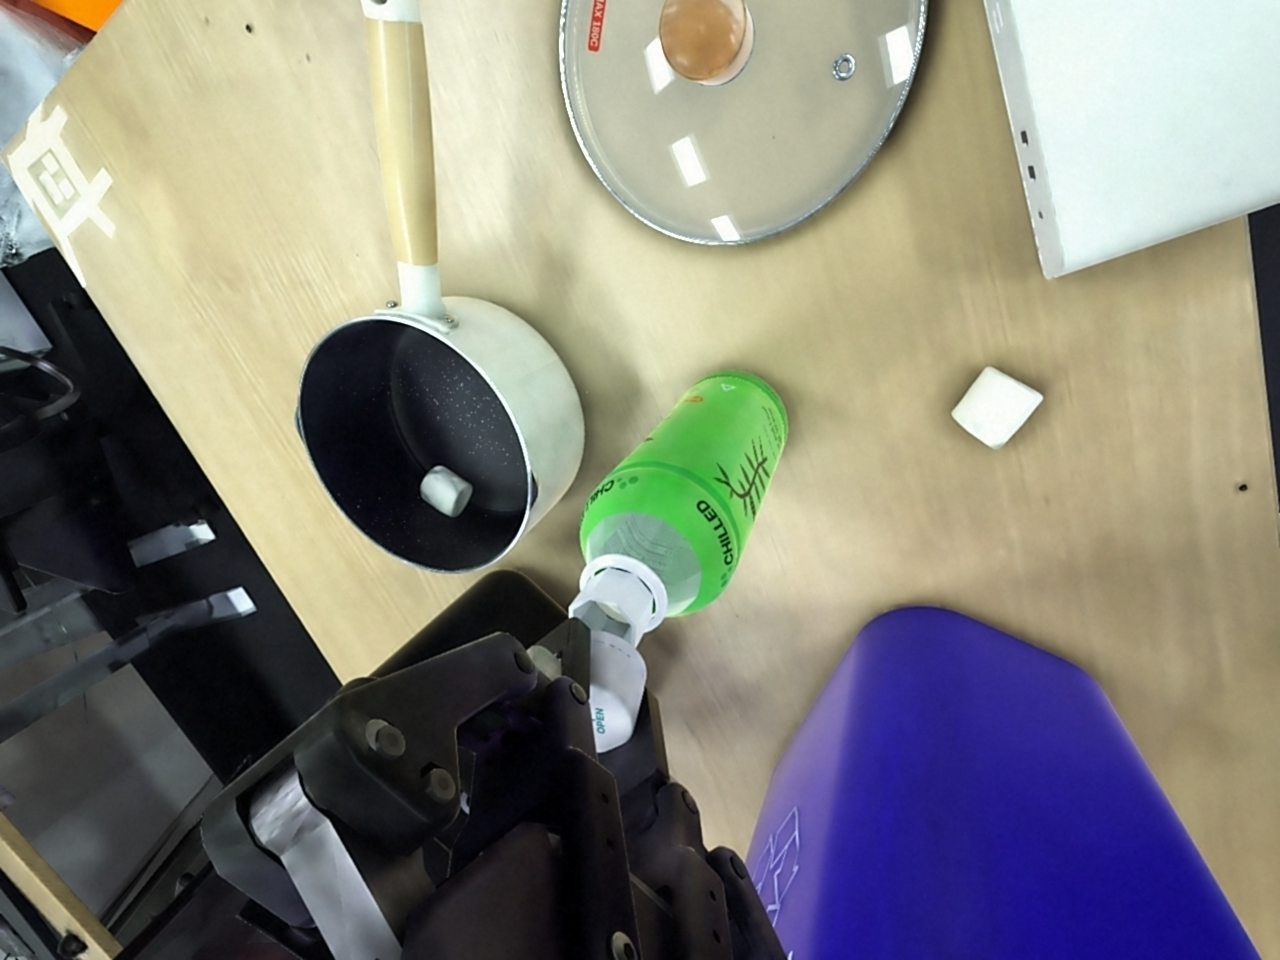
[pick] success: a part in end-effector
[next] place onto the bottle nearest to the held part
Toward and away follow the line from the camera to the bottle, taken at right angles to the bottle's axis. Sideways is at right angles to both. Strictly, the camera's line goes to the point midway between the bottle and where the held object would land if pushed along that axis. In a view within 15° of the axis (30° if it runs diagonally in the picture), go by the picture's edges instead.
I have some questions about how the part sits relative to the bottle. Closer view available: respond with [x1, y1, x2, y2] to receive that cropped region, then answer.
[500, 540, 690, 730]
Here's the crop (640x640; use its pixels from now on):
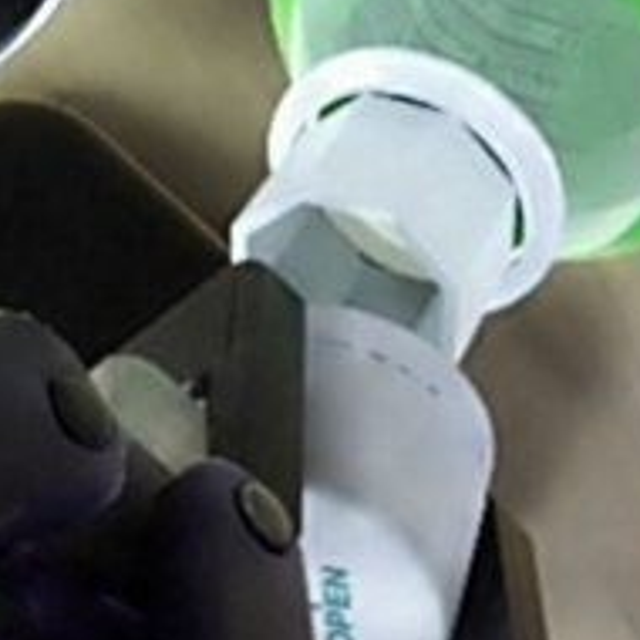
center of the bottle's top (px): (341, 297)
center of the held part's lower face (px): (337, 424)
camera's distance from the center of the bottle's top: 20.2 cm
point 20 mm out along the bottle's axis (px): (251, 438)
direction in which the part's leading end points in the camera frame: [0.19, -0.47, 0.86]
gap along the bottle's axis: 8.2 mm
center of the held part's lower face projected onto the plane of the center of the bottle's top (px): (370, 367)

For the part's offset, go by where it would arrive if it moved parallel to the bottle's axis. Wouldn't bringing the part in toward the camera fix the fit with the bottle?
Yes

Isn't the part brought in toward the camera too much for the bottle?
No

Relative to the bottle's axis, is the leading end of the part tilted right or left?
left

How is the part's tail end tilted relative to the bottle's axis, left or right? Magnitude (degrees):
right, 9°
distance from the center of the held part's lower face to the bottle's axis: 8.2 mm
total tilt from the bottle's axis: 9°
